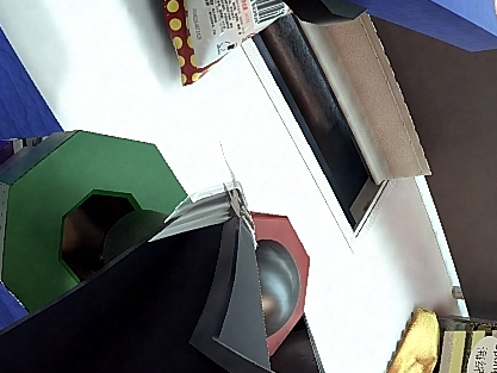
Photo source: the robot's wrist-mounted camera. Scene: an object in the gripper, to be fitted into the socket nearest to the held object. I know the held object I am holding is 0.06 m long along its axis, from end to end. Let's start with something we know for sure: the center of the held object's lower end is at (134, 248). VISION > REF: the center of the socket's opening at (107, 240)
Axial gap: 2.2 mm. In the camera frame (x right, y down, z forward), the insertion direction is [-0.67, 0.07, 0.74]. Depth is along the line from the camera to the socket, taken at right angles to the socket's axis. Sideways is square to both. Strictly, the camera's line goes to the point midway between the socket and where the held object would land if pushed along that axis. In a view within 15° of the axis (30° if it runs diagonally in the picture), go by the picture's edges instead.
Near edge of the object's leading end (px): (103, 237)
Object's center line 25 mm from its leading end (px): (182, 266)
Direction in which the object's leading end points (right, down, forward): [-0.66, 0.06, 0.75]
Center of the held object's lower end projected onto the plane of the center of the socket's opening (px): (130, 247)
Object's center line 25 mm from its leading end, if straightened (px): (183, 265)
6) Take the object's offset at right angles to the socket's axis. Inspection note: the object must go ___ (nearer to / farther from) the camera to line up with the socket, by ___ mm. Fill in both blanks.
Nearer to, 8 mm
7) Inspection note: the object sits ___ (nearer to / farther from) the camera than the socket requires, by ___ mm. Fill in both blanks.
Farther from, 8 mm
